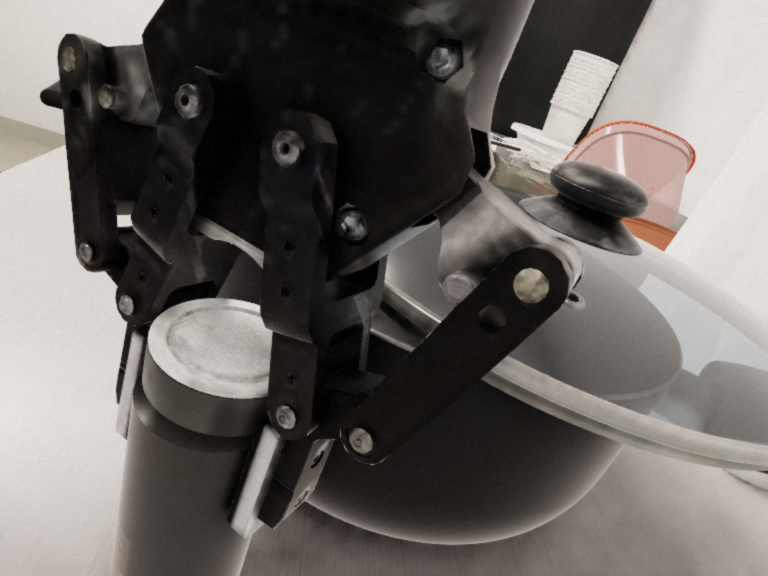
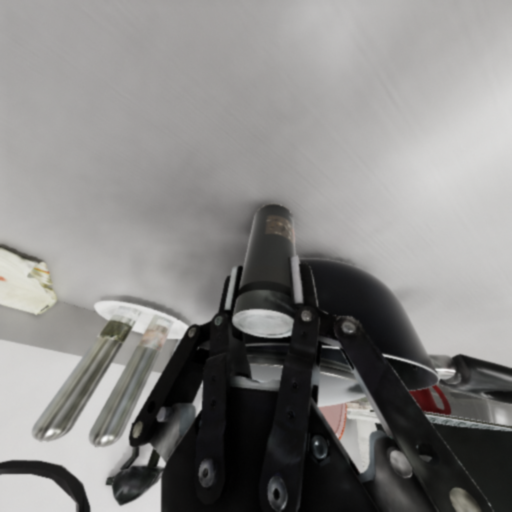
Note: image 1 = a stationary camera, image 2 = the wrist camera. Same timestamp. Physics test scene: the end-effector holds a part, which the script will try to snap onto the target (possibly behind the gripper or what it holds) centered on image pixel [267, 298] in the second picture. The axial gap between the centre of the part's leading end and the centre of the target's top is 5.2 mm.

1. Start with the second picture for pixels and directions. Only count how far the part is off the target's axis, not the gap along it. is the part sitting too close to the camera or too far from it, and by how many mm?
too far from the camera, 2 mm
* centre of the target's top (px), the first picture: [216, 394]
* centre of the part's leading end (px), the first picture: [226, 379]
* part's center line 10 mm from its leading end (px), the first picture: [233, 349]
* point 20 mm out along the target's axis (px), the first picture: [229, 335]
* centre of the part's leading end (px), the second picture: [266, 306]
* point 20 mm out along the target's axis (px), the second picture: [264, 328]
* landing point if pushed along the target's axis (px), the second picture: [266, 299]
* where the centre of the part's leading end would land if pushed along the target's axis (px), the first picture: [223, 393]
